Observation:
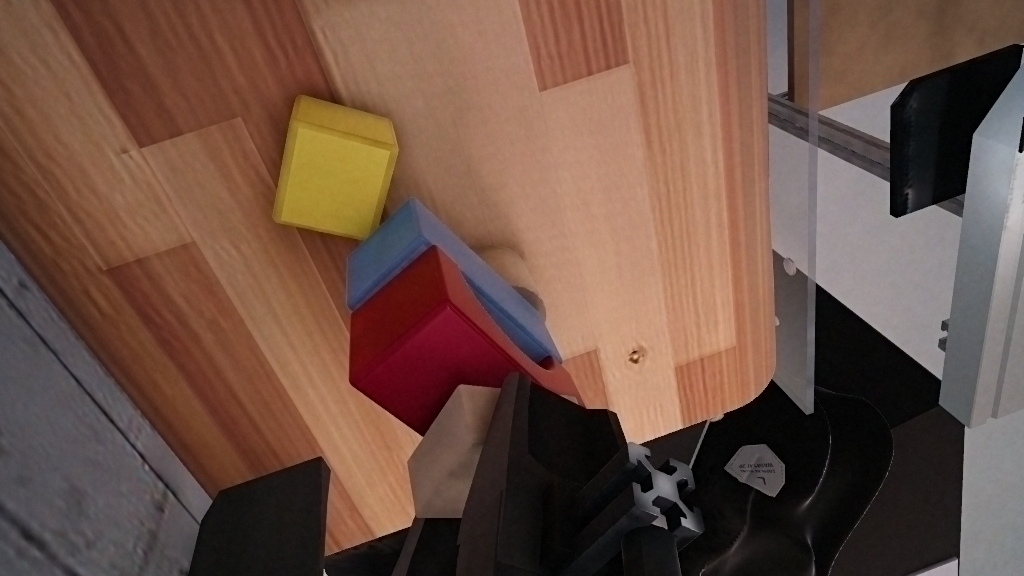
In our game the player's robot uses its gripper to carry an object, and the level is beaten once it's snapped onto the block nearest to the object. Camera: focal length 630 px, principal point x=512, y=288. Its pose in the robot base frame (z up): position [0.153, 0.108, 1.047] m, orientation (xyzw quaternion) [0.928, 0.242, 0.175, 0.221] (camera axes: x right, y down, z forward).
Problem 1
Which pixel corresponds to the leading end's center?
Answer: x=490, y=428

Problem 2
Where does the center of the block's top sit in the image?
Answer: x=486, y=416

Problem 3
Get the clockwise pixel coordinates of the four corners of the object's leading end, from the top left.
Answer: x=458, y=382, x=577, y=394, x=516, y=465, x=405, y=462

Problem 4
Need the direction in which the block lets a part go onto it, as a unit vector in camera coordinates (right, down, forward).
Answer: [-0.22, -0.49, 0.84]

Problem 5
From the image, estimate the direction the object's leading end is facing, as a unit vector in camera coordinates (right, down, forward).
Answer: [-0.26, -0.70, 0.67]

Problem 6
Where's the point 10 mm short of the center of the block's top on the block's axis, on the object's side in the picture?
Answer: x=494, y=446

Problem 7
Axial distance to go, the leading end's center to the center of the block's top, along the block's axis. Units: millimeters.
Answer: 6.0 mm

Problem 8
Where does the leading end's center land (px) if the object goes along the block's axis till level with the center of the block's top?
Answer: x=486, y=411

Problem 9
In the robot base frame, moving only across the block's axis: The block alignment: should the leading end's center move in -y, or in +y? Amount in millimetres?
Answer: -y, 1.3 mm

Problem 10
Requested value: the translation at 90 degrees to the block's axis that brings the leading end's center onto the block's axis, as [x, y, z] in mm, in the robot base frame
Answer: [0.9, -1.3, 0.0]

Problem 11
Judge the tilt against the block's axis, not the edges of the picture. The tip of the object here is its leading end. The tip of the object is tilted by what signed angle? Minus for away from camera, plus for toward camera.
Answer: +15°

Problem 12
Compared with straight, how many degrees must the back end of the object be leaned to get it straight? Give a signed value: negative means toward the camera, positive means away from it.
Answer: -15°

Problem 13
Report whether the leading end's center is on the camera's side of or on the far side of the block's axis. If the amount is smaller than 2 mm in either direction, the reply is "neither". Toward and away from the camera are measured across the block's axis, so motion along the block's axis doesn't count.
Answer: neither

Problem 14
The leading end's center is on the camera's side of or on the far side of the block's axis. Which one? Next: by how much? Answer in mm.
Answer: Camera's side, 1.6 mm

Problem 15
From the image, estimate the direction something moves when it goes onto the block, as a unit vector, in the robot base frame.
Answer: [0.00, 0.00, -1.00]

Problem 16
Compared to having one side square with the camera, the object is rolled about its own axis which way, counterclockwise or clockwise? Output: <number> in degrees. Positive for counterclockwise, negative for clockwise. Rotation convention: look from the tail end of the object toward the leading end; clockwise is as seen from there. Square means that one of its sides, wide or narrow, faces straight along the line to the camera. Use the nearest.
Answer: -35

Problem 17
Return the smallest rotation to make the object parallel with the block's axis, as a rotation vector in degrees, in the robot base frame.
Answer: [-11, -10, 0]

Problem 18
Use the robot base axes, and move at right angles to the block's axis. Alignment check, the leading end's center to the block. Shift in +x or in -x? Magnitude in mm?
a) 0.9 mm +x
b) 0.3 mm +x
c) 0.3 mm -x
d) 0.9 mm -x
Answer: a

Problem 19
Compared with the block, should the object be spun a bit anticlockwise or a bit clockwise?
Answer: clockwise

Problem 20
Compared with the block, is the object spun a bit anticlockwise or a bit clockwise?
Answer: anticlockwise
